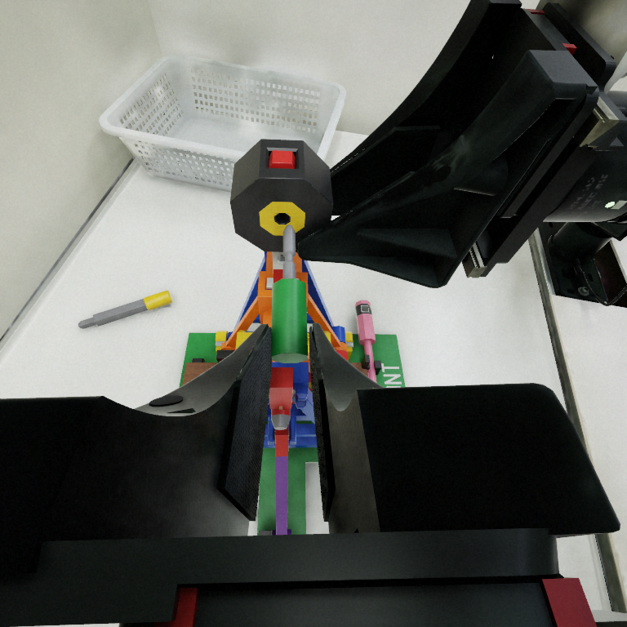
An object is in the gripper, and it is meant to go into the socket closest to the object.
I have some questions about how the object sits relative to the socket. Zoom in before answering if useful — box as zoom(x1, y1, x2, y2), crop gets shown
zoom(240, 190, 340, 290)
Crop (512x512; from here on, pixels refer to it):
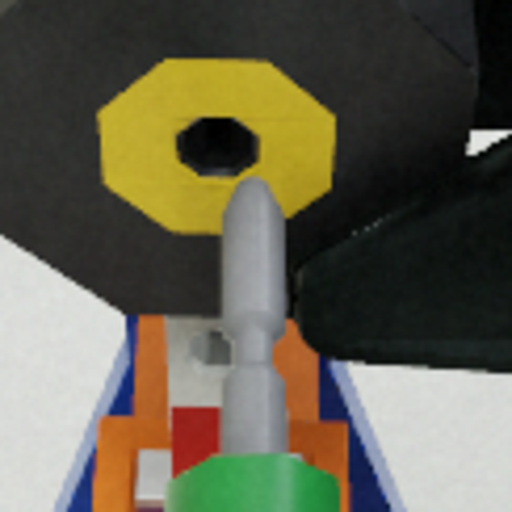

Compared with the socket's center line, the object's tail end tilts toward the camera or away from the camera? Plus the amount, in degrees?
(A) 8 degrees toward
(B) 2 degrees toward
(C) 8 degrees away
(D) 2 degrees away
C

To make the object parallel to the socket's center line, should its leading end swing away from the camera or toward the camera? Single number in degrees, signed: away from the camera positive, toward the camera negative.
8

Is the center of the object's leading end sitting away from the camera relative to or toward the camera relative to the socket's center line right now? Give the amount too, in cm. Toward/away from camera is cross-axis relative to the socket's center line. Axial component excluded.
0.15 cm away

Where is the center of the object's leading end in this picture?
(252,184)

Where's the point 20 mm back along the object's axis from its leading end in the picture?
(253,364)

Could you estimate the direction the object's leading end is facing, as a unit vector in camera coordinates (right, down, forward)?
[-0.03, -0.92, 0.40]

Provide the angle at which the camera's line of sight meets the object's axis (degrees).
53

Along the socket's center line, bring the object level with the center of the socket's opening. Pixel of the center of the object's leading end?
(252,162)
